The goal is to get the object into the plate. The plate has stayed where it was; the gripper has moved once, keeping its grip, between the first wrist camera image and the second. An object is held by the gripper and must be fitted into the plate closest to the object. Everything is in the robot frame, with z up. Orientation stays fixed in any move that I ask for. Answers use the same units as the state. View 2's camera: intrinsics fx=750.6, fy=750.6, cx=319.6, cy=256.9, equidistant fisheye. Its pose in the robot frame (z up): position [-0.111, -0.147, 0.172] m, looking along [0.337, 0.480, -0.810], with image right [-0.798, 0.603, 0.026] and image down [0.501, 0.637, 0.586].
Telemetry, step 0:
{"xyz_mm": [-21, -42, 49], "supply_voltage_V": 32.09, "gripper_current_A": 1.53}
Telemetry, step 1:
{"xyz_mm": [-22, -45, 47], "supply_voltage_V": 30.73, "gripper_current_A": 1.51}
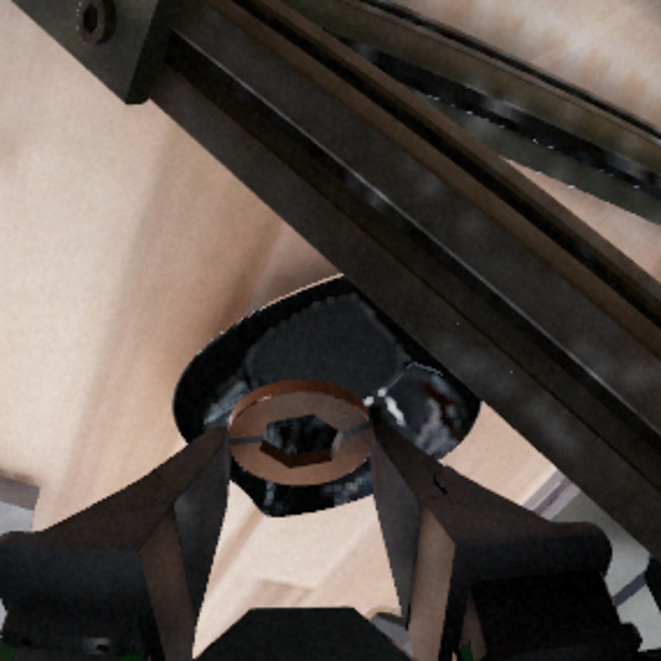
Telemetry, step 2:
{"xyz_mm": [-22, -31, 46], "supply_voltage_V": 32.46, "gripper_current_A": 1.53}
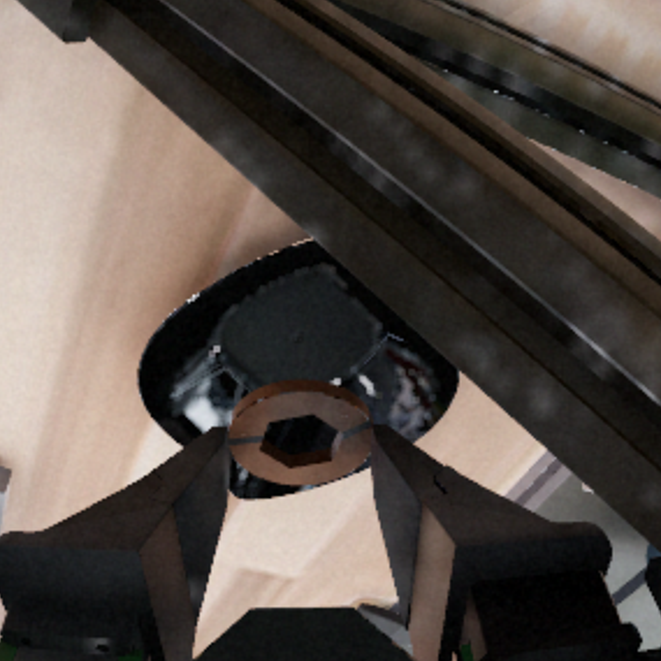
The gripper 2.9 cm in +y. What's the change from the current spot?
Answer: [0, 29, 0]

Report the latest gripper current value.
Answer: 1.53 A

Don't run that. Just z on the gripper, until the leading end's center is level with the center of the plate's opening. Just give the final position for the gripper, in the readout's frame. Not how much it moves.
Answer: [-22, -31, 24]

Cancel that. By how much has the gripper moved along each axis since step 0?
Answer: [-1, 11, -3]
